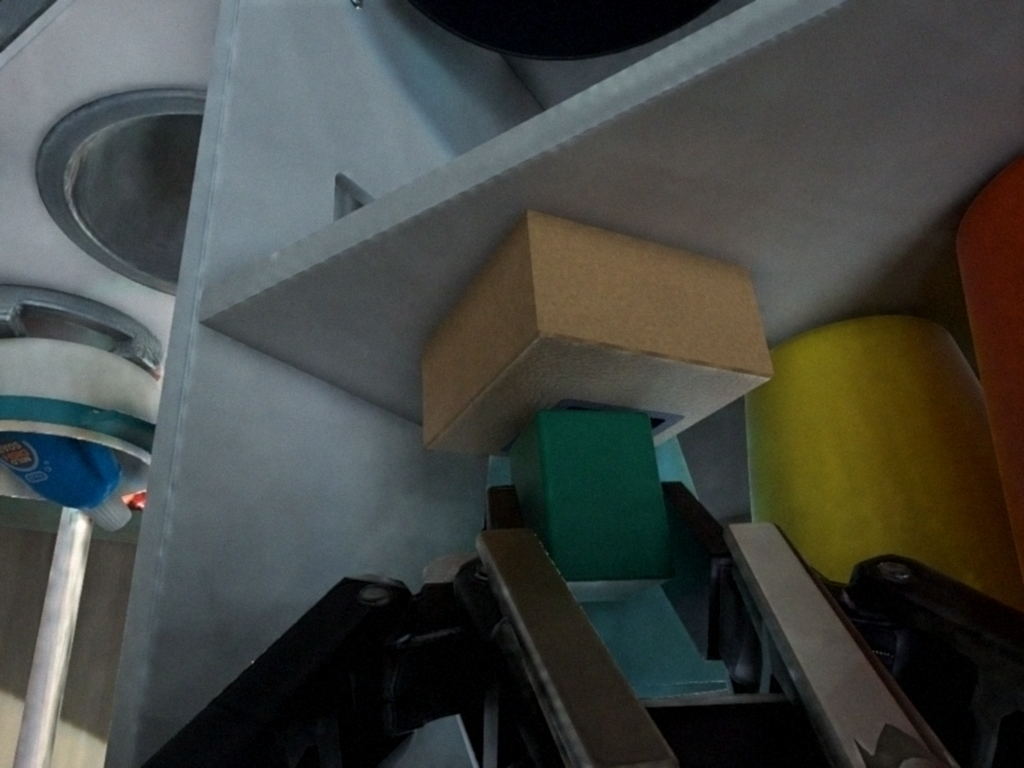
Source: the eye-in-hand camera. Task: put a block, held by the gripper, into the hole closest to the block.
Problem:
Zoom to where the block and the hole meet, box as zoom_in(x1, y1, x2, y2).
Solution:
zoom_in(400, 250, 790, 640)
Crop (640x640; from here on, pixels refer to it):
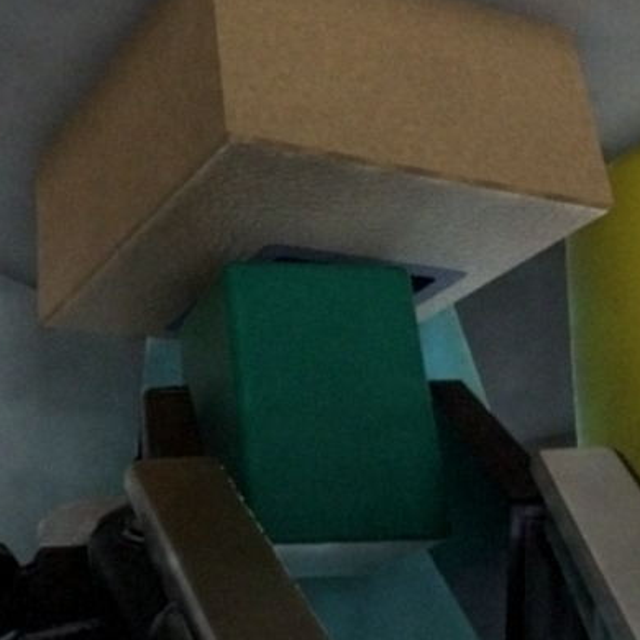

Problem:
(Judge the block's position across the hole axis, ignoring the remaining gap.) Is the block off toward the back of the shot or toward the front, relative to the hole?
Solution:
Toward the front

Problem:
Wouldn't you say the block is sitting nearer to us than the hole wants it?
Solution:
Yes

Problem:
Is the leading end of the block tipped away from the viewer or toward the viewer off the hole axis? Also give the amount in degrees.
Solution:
1 deg toward

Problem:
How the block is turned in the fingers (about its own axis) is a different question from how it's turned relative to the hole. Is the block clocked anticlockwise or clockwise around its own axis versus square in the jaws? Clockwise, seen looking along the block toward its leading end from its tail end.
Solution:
Clockwise

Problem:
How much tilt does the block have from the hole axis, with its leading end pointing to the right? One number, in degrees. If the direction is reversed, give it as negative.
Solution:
0

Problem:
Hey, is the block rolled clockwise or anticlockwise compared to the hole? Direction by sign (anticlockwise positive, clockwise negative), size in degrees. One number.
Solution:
12

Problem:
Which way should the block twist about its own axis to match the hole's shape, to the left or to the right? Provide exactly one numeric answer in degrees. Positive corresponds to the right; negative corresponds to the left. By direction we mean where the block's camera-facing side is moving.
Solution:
12

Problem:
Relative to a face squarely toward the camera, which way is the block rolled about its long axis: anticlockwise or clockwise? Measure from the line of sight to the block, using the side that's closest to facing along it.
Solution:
Clockwise

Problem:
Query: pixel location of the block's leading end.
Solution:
(288, 297)

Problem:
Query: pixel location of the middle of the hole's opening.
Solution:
(311, 302)

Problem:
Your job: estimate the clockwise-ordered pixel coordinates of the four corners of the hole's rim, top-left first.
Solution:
(189, 325), (278, 255), (440, 278), (339, 341)

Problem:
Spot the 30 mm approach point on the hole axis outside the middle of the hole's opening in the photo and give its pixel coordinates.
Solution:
(336, 507)

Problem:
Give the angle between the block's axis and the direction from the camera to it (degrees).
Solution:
69

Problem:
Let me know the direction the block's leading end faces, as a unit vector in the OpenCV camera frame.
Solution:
[-0.07, -0.90, 0.42]

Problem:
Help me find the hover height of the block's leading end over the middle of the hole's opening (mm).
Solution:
2.3

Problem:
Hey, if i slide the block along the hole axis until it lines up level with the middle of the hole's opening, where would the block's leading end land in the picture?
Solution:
(286, 282)
